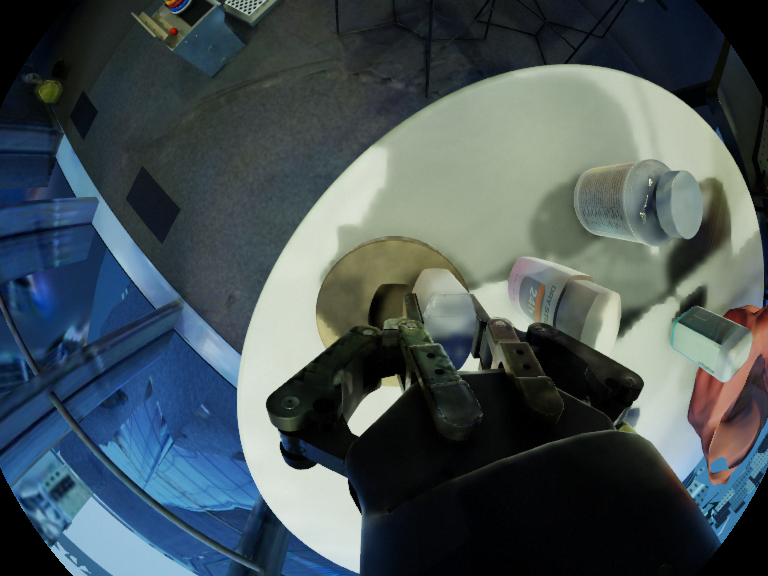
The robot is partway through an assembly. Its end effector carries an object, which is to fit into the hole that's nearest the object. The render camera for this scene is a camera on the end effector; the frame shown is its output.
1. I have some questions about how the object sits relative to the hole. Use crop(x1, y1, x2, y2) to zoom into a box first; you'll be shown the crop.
crop(330, 180, 520, 370)
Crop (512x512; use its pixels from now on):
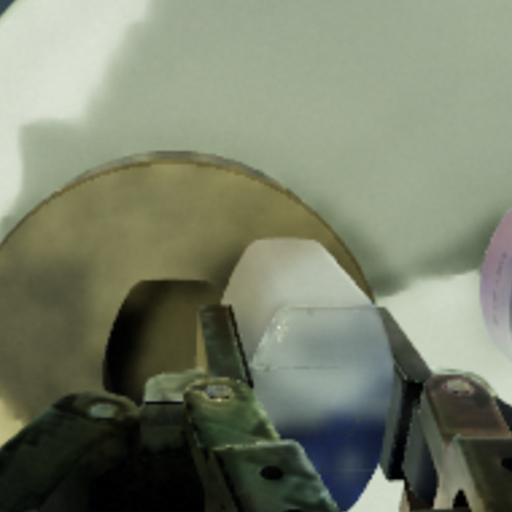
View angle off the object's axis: 26°
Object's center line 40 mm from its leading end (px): (316, 418)

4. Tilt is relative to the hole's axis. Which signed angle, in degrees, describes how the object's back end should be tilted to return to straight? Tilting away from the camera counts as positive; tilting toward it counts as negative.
-7°

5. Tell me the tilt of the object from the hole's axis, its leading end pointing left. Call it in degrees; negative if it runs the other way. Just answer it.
2

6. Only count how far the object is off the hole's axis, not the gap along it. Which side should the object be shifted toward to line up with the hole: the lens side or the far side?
the far side

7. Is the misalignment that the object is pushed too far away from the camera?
No
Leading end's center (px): (279, 332)
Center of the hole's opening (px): (172, 377)
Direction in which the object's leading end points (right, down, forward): [-0.02, -0.35, 0.94]
